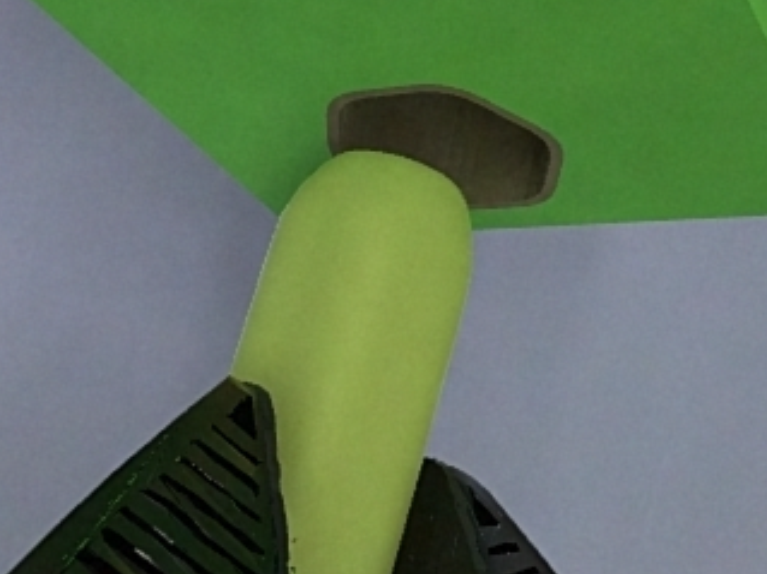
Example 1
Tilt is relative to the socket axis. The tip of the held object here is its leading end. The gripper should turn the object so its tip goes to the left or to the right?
So the tip goes to the left.

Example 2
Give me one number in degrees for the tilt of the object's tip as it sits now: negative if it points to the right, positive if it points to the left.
-3°

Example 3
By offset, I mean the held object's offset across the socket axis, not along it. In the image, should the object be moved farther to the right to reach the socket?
Yes

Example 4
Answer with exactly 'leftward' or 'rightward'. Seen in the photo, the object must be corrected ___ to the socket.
rightward

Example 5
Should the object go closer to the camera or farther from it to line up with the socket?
Farther

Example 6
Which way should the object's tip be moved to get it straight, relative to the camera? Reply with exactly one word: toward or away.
away

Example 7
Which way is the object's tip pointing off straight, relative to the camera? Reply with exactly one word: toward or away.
toward
